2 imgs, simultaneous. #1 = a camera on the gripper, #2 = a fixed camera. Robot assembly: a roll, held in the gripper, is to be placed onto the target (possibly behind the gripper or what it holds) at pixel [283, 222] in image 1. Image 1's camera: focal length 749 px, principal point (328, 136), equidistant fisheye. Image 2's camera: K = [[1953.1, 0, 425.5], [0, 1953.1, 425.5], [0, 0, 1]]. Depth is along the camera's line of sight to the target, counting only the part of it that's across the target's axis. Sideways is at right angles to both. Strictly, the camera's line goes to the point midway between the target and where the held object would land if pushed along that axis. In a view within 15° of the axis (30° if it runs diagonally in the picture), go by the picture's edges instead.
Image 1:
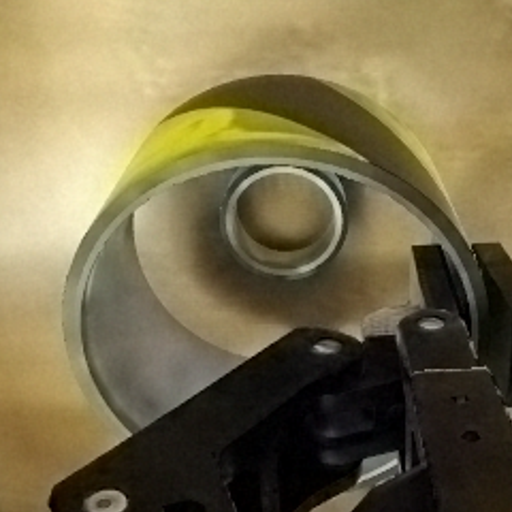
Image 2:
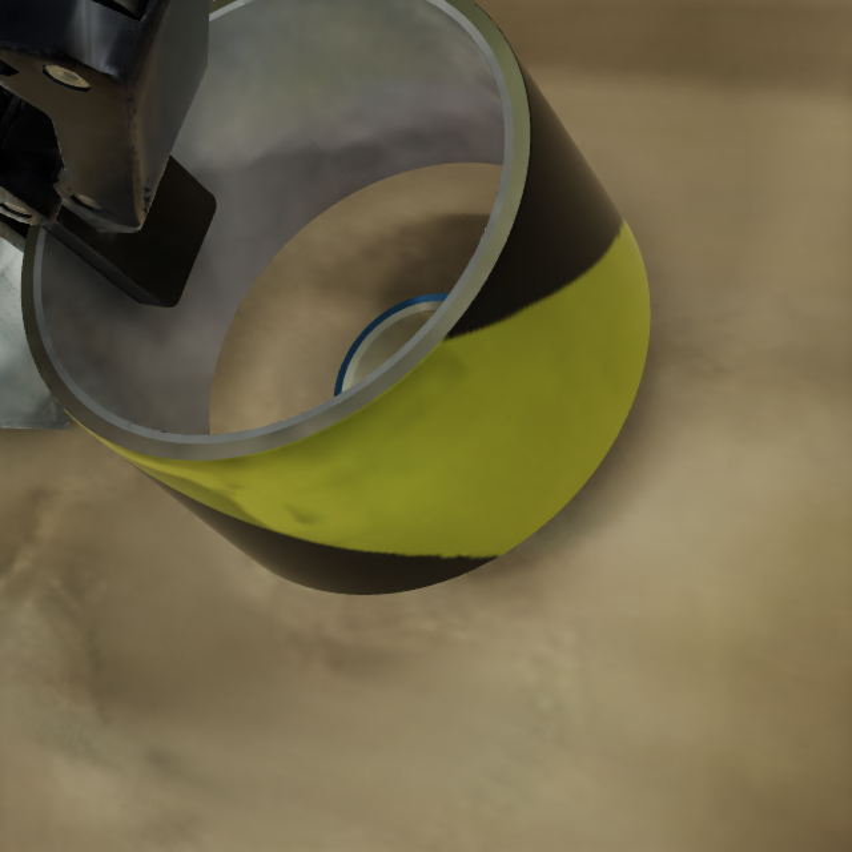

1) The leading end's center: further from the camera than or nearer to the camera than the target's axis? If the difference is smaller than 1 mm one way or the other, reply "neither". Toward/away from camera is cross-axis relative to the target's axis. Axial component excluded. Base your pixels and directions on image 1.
further
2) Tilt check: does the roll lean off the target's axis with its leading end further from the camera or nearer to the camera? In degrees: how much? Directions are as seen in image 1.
3 degrees nearer
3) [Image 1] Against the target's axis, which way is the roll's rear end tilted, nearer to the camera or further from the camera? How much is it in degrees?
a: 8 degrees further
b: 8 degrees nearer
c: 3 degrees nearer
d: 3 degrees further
d
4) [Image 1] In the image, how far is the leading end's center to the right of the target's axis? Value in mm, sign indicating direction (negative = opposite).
0
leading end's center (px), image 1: (282, 237)
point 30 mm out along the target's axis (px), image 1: (280, 269)
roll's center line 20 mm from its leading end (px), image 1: (279, 273)
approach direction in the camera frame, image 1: [-0.03, -0.25, 0.97]
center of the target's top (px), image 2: (420, 382)
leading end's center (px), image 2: (409, 358)
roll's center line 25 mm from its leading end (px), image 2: (344, 287)
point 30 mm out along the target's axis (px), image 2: (339, 307)
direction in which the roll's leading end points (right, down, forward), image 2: [0.41, 0.43, 0.80]
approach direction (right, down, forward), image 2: [0.43, 0.38, 0.82]
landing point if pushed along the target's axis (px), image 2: (425, 373)
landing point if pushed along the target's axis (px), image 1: (282, 228)
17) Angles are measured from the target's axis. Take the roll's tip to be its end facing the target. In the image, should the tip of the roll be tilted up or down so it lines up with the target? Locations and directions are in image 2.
up
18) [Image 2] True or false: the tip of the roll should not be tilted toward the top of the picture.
False
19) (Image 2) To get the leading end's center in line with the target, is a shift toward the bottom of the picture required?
yes
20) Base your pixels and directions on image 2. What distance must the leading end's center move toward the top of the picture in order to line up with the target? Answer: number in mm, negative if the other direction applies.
-2
